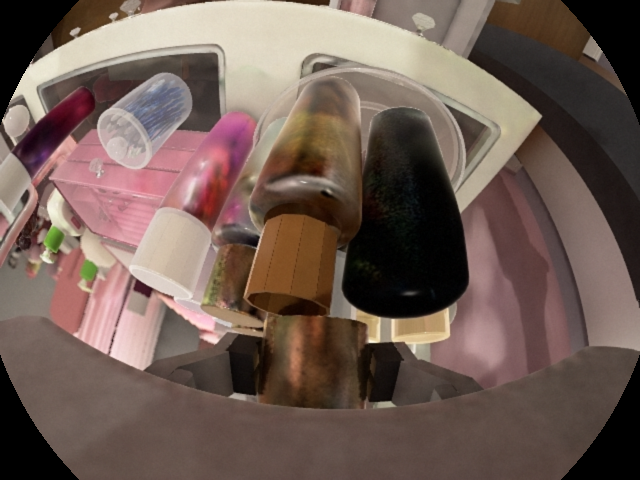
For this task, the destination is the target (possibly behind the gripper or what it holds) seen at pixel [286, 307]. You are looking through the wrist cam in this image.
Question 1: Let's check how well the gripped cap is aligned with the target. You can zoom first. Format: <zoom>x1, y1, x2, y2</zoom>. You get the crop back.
<zoom>200, 220, 460, 480</zoom>
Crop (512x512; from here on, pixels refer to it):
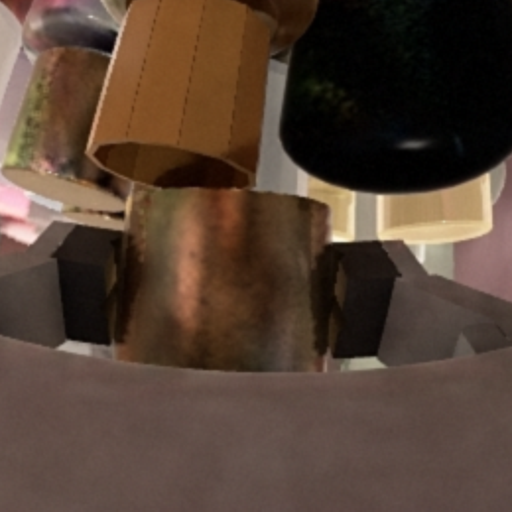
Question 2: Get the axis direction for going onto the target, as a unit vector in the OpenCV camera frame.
[0.11, -0.83, 0.54]
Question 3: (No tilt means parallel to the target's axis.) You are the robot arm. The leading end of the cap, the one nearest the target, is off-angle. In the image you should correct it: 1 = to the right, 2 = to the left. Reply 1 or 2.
1
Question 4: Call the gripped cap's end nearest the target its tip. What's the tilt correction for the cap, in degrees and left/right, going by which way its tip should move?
3.4° right
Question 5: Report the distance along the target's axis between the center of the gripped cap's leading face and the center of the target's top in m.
0.0052 m
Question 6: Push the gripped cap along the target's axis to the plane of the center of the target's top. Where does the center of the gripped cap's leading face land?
[232, 184]
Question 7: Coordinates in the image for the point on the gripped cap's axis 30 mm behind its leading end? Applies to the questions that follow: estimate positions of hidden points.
[220, 359]
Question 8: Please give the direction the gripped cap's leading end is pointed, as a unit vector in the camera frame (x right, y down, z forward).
[0.05, -0.86, 0.52]
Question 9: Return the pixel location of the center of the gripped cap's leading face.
[229, 209]
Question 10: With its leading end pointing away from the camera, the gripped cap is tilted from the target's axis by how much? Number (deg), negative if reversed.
-1.7
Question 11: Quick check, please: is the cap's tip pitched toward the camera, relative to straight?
Yes
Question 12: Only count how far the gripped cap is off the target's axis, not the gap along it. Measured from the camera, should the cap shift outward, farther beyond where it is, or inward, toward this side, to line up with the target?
Inward
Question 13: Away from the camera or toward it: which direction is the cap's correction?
Toward the camera.
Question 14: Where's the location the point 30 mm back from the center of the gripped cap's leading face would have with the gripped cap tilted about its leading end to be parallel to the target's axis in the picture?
[211, 359]
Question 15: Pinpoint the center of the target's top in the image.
[171, 172]
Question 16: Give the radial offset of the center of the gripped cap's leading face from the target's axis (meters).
0.0125 m
